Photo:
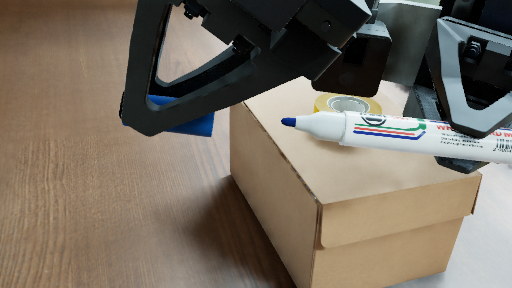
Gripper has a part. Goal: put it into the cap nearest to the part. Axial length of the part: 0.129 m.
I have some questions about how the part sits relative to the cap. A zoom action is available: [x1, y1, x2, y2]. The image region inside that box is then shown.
[140, 20, 330, 210]
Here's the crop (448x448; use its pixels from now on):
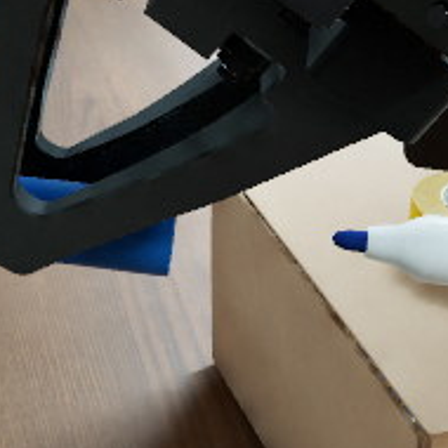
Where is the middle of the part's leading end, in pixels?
[331, 238]
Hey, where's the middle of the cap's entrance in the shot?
[173, 235]
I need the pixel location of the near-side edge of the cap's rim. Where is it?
[172, 236]
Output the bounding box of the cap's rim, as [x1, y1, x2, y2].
[168, 199, 177, 272]
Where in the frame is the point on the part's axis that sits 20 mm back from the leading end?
[436, 249]
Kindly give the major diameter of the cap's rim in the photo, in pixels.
73 px
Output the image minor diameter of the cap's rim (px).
2 px
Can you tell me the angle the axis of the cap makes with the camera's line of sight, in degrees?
89 deg
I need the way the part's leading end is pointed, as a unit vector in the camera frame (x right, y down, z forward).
[-0.99, -0.11, -0.06]
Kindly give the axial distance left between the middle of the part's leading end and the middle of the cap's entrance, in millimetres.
29.4 mm
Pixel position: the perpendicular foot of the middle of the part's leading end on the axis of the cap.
[330, 255]
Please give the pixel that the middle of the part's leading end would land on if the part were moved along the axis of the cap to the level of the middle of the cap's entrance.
[175, 218]
